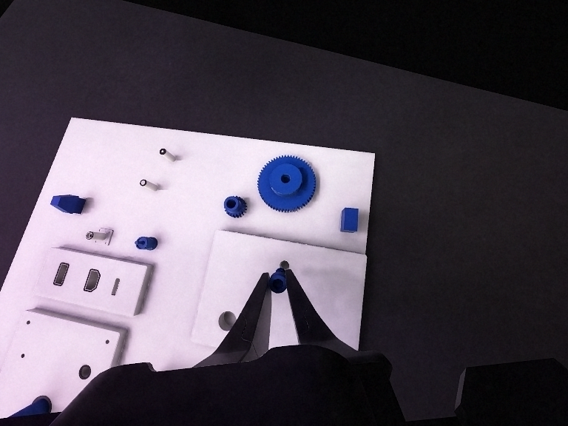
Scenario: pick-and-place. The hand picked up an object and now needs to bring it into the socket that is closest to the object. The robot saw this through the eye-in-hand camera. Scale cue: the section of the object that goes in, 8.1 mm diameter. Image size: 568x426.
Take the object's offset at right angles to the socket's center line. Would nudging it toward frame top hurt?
No
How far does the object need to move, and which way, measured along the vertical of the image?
4 mm toward the top
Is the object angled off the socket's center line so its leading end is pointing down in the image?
No
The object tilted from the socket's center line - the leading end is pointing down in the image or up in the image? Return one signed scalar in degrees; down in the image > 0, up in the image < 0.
-10
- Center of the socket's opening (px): [284, 265]
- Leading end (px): [280, 272]
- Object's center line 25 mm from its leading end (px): [278, 282]
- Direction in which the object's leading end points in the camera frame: [0.04, 0.02, 1.00]
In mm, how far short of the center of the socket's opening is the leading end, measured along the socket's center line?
Can't tell exactly from nearly end-on: about 21 to 42 mm. A side view would settle it.
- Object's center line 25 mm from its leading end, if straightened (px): [277, 275]
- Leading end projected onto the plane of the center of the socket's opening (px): [283, 269]
